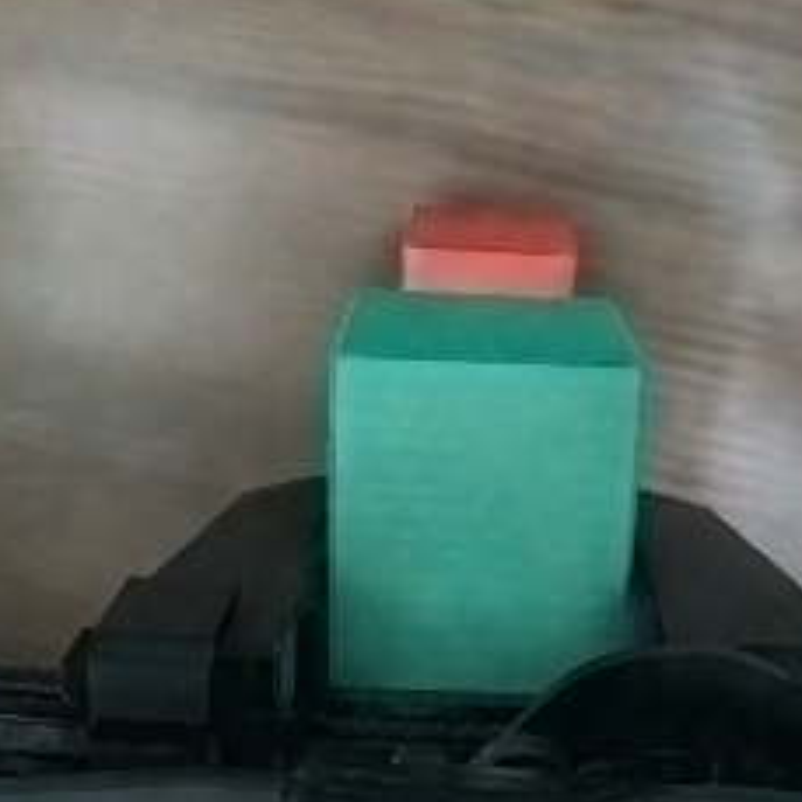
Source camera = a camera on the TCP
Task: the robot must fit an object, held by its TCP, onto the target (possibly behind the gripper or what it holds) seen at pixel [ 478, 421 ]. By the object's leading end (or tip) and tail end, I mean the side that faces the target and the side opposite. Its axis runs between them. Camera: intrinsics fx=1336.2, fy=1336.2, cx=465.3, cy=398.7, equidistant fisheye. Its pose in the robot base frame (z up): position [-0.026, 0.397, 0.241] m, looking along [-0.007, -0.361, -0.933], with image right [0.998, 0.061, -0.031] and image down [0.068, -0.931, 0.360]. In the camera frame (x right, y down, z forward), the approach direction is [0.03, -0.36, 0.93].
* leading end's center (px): (475, 542)
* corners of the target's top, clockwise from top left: (400, 241), (581, 253), (549, 584), (385, 573)
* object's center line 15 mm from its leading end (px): (474, 595)
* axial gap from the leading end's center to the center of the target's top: 70.6 mm
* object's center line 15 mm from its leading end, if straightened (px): (471, 605)
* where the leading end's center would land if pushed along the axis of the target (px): (485, 348)
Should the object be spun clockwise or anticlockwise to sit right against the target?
clockwise
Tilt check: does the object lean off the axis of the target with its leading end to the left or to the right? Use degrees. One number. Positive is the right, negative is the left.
-1
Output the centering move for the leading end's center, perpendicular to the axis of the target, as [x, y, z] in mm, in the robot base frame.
[-0.3, -13.3, 0.0]
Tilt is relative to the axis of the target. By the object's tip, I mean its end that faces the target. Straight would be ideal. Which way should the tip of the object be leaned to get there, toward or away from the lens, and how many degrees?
Toward the lens, 5°
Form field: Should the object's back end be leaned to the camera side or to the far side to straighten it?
The back end should be leaned 5° to the far side.
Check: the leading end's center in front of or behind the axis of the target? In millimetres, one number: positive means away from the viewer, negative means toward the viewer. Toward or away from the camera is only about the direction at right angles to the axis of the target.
-13.3
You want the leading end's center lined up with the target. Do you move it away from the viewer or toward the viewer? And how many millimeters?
13.3 mm away
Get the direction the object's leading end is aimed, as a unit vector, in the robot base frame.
[-0.02, -0.08, -1.00]
